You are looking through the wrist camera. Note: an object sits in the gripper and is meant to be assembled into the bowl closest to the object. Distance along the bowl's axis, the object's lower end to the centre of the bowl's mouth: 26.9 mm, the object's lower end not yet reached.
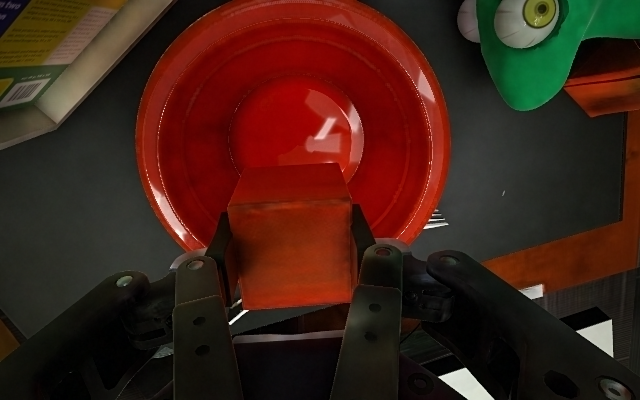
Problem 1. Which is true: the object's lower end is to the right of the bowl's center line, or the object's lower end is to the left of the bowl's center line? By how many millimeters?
Left, 1.9 mm

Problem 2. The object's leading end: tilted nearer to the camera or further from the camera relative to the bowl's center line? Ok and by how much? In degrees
Further, 1°

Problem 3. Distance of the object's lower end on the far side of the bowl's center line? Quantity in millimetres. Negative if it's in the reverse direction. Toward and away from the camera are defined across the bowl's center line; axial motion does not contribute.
13.3

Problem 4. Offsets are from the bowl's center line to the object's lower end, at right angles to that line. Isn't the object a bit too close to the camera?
No

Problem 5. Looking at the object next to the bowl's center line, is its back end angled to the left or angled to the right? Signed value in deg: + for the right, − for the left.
0

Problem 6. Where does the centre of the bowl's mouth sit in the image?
x=297, y=167

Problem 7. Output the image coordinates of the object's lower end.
x=294, y=209

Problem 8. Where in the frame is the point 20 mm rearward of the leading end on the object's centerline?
x=294, y=227

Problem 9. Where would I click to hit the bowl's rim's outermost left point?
x=161, y=169

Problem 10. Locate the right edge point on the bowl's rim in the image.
x=427, y=165

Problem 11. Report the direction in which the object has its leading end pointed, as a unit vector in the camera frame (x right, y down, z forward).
[-0.06, -0.39, 0.92]

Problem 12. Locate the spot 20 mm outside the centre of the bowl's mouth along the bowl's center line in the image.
x=298, y=179

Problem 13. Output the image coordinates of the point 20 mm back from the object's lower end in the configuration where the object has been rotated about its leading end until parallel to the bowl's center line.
x=295, y=228

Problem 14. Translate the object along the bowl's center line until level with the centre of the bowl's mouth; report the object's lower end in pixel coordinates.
x=294, y=189
